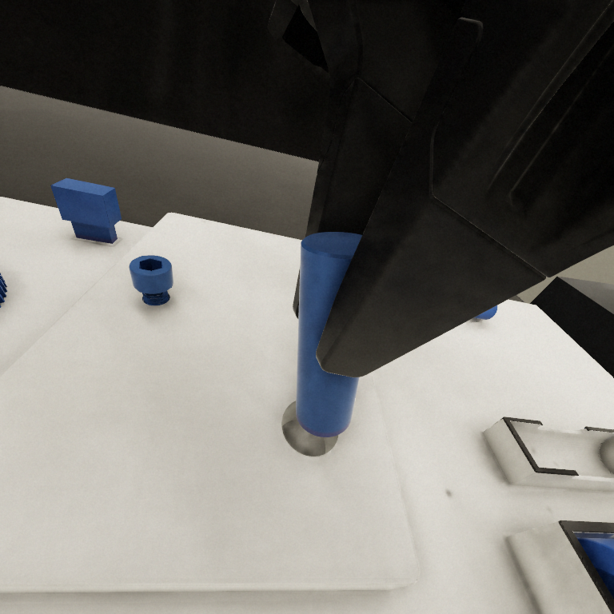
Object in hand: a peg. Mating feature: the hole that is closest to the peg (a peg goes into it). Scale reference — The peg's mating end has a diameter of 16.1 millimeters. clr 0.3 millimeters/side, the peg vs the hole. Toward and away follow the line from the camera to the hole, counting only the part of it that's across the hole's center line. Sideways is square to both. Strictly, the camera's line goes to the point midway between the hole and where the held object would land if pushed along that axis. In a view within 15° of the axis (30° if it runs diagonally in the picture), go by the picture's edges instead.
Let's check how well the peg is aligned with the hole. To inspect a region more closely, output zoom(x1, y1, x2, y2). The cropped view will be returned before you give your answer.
zoom(160, 250, 490, 580)
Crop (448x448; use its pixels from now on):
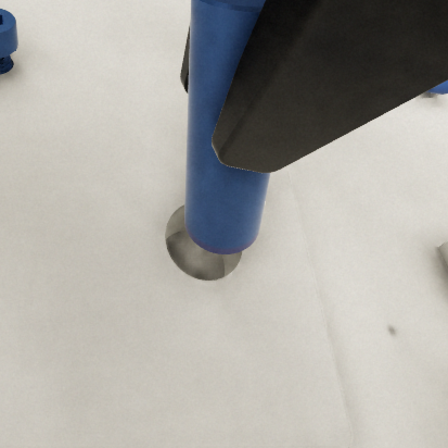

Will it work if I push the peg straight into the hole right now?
Not yet. Tilt the peg's rear end 14 degrees right and 3 degrees towards the camera, pivoting on its lower end. Move the peg 0.0016 m left and 0.0030 m towards the camera. Then guide it straight in.
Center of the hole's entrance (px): (204, 237)
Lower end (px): (221, 220)
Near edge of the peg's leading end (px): (205, 251)
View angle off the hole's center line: 30 degrees
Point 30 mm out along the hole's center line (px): (249, 150)
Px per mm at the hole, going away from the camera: 4.3
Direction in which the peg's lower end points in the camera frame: [-0.04, 0.86, 0.51]
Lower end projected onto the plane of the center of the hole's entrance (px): (216, 230)
